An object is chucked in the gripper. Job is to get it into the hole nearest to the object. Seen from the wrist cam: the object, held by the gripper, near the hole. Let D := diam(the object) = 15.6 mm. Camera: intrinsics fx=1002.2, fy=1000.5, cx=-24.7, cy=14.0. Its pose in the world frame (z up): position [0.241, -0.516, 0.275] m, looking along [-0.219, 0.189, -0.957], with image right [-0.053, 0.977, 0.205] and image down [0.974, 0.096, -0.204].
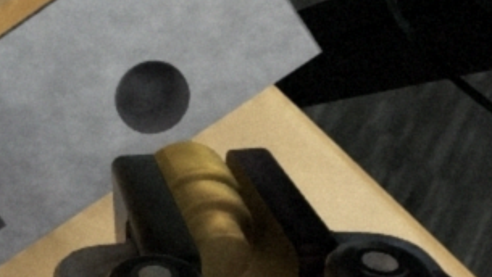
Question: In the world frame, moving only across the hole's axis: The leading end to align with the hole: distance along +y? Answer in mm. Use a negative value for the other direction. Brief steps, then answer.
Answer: Move right ≈ 4.7 mm, along [-0.07, 0.98, 0.17]
Move toward the bottom of the picture ≈ 0.0 mm, along [0.90, 0.14, -0.42]
y: 4.7 × 0.98 + 0.0 × 0.14 = 4.6 mm
So: 4.6

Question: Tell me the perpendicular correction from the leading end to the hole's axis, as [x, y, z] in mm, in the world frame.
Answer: [-0.3, 4.6, 0.8]

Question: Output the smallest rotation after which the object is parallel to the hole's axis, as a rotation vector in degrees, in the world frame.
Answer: [1, -3, -1]

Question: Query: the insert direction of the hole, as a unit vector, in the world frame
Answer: [-0.43, 0.13, -0.89]

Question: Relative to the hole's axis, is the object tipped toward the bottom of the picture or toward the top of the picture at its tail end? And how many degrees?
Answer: 4° down

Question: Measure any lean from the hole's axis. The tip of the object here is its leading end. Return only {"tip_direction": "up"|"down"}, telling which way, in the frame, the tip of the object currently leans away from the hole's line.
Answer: {"tip_direction": "up"}

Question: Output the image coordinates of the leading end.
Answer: [182, 183]

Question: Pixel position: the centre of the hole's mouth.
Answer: [152, 97]

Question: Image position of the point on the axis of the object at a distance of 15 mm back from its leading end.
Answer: [206, 227]

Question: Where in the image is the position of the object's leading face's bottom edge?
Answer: [179, 225]

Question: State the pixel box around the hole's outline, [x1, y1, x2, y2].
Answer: [115, 60, 189, 133]

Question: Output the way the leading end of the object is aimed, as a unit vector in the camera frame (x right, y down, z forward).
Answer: [-0.04, -0.29, 0.96]

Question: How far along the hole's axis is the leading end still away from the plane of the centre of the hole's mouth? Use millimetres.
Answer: 46.3 mm

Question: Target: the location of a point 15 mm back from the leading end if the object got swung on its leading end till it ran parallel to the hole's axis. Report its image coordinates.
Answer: [205, 221]

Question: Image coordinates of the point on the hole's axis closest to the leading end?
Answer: [210, 182]

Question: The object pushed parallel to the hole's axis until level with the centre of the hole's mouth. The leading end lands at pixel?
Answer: [130, 97]
